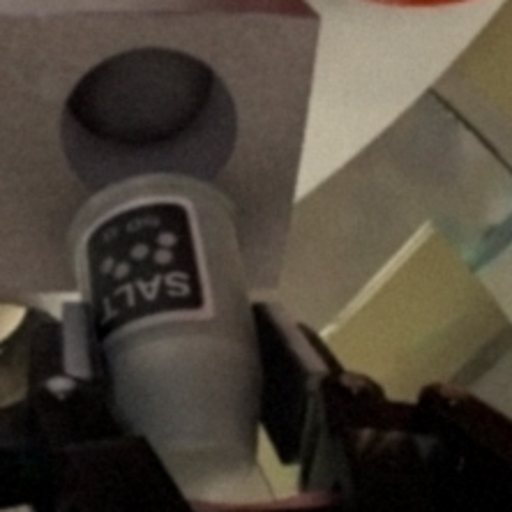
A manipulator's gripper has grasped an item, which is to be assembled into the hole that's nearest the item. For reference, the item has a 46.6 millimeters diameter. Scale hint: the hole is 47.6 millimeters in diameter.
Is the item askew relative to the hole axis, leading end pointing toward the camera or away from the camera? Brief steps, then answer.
If it were straight, the item would be seen about 36° from end-on
It's seen about 43° from end-on
Its rear end leans 43 - 36 = 7° away from the camera, so its leading end points toward the camera
Answer: Toward

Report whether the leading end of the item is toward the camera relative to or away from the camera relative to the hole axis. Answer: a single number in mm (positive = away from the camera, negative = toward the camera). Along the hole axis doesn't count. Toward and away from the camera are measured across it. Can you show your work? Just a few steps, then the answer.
Leading end at (154, 239), hole at (149, 131)
Gap along the axis ≈ 16.9 mm
Pushed straight in, it lands at (148, 205)
Its miss has a component of 72.0 px away from the camera
Scale that way ≈ 3.17 px/mm
Offset = 72.0 / 3.17 = 22.7 mm
Answer: +22.7
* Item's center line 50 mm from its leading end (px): (178, 397)
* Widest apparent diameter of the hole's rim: 178 px
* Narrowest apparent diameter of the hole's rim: 158 px
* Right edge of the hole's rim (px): (237, 115)
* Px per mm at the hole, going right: 3.8
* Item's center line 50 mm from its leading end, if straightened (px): (176, 377)
